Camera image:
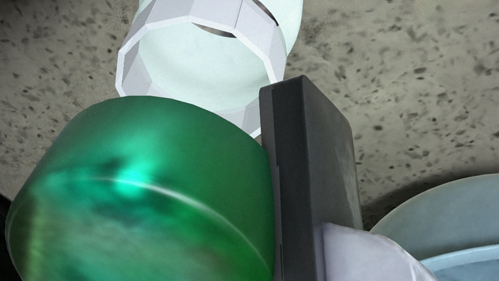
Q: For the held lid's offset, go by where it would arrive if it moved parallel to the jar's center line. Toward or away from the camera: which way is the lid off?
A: Toward the camera
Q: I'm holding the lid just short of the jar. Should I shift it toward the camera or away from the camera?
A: I should shift it away from the camera.
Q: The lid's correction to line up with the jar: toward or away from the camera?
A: Away
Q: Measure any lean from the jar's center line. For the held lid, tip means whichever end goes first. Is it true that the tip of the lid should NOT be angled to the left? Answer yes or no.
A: no
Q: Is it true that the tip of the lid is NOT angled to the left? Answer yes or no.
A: yes
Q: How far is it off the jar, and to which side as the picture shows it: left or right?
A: 2 mm to the right
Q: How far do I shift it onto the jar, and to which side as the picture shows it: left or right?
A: 2 mm to the left
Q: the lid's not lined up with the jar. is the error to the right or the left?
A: to the right
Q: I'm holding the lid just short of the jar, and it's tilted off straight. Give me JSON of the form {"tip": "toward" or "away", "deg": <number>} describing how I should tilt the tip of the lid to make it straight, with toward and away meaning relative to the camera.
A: {"tip": "toward", "deg": 2}
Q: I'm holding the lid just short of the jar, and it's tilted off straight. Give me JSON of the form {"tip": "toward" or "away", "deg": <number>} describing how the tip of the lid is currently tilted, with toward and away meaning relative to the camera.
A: {"tip": "away", "deg": 2}
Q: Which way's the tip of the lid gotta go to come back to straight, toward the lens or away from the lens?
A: Toward
